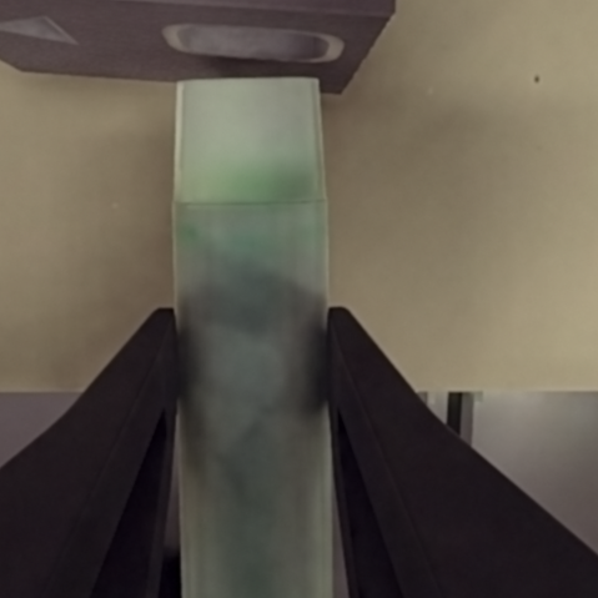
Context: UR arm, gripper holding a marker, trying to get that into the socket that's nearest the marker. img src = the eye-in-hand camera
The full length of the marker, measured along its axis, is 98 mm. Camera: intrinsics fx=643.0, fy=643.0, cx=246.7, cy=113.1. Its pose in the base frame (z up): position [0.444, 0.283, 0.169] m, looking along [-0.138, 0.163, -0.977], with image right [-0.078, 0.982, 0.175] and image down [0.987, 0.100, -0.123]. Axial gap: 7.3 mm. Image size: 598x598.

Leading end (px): (247, 82)
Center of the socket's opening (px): (253, 44)
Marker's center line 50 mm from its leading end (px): (253, 369)
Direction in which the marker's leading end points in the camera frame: [-0.02, -1.00, 0.03]
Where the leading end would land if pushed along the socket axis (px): (251, 41)
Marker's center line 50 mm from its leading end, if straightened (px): (224, 378)
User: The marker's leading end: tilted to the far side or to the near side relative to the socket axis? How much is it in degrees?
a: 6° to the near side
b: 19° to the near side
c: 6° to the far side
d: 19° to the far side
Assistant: a
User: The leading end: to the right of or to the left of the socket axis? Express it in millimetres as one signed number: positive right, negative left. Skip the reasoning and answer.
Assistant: -0.4
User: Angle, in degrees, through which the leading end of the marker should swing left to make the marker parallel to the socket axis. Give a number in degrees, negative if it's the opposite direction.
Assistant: -6
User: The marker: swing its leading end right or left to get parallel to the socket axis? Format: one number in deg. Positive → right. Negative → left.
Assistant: +6
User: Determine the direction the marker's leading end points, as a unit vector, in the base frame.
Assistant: [-0.99, -0.11, 0.09]
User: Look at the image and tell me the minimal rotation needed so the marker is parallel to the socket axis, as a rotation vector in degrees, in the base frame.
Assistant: [0, -5, -7]
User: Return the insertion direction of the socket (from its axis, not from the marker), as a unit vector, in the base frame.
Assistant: [-1.00, 0.00, 0.00]
